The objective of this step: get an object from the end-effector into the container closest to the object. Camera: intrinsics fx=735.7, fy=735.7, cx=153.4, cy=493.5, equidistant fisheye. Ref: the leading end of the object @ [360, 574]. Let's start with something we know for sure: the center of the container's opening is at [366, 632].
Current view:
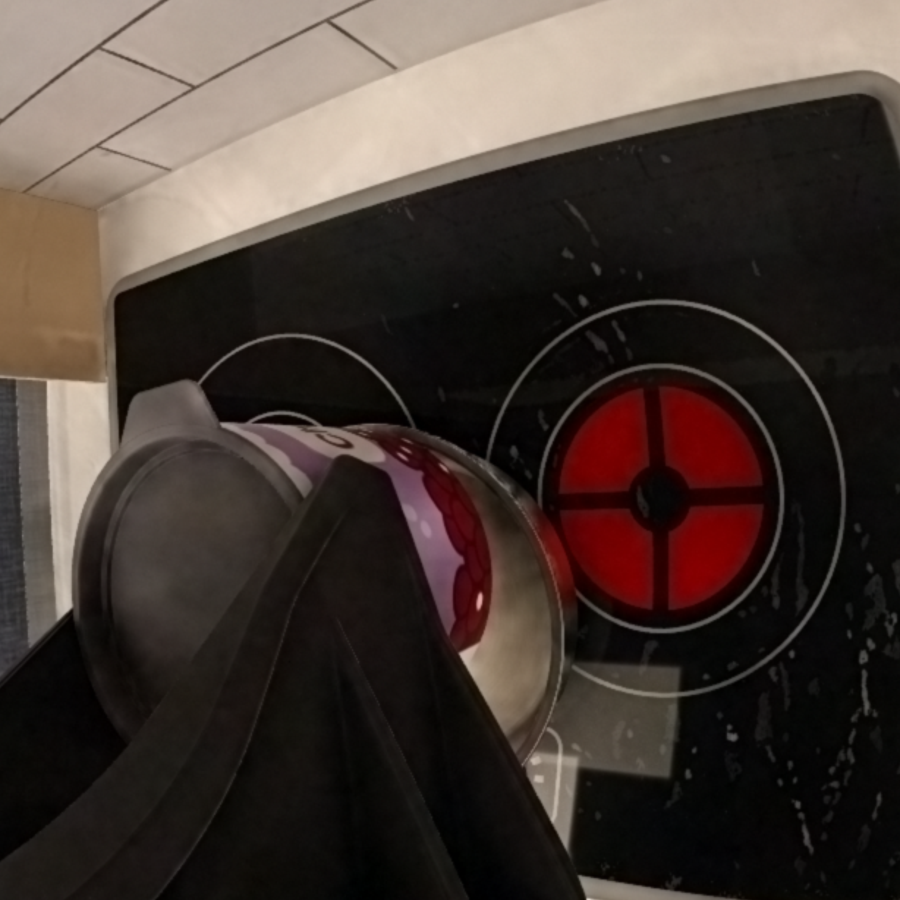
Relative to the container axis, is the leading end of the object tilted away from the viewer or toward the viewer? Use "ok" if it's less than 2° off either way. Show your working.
If it were straight, the object would be seen about 33° from end-on
It's seen about 34° from end-on
Its rear end leans 34 - 33 = 1° away from the viewer, so its leading end points toward the viewer
Answer: ok
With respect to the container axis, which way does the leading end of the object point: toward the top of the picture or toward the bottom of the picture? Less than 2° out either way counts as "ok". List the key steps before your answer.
Leading end at [360, 574]
50 mm back along its center line: [200, 609]
If it were straight, that would be at [201, 608]
The difference has a component of 0.6 px toward the bottom of the picture
At about 5.84 px/mm, that's 0.6 / 5.84 = 0.1 mm
Its rear end leans asin(0.1 / 50) = 0° that way
Answer: ok
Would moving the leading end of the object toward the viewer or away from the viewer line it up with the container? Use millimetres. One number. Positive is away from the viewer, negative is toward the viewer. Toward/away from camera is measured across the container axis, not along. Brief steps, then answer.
Leading end at [360, 574], container at [366, 632]
Gap along the axis ≈ 9.9 mm
Pushed straight in, it lands at [383, 568]
Its miss has a component of 33.7 px toward the viewer
Scale that way ≈ 3.56 px/mm
Offset = 33.7 / 3.56 = 9.5 mm
Answer: +9.5
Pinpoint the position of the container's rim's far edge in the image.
[229, 665]
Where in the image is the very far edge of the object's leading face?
[259, 605]
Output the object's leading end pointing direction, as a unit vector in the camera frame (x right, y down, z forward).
[0.75, -0.04, 0.66]
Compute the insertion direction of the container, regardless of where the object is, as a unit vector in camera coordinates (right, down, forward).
[0.75, -0.04, 0.66]
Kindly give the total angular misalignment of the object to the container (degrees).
1
